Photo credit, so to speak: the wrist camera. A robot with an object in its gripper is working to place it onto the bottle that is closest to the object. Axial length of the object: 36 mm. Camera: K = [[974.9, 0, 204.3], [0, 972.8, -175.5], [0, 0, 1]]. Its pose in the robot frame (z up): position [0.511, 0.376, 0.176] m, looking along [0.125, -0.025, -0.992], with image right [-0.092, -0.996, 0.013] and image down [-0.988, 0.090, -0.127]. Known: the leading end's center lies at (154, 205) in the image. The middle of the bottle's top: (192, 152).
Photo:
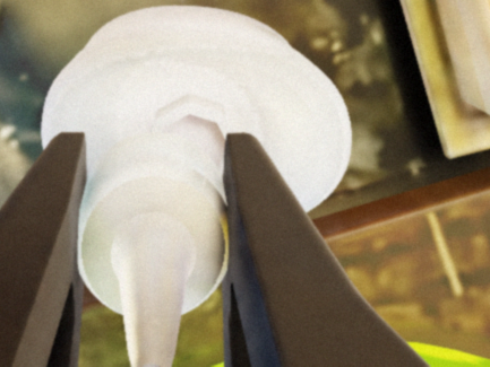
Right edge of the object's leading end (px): (227, 204)
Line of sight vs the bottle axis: 11°
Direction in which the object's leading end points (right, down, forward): [-0.04, 0.02, 1.00]
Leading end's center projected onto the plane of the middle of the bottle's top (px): (158, 176)
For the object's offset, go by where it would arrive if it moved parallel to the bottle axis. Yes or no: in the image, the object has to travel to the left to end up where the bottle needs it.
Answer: No
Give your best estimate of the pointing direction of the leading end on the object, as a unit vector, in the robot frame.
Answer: [0.11, 0.02, -0.99]
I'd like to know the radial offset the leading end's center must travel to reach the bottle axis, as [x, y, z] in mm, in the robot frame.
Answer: [2.5, -4.6, 0.0]
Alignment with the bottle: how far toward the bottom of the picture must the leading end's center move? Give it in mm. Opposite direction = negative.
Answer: -3
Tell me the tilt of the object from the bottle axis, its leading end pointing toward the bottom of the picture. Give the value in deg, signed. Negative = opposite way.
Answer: -6
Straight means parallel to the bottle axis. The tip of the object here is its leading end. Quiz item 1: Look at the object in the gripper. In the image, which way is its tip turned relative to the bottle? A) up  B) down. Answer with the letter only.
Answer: A
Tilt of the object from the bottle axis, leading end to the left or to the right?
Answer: Left
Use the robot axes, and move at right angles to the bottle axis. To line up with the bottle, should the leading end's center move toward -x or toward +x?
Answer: +x
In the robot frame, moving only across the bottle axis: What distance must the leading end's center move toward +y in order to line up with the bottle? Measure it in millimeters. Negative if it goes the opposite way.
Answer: -5
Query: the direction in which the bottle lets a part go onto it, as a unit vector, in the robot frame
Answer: [0.00, 0.00, -1.00]
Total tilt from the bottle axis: 7°
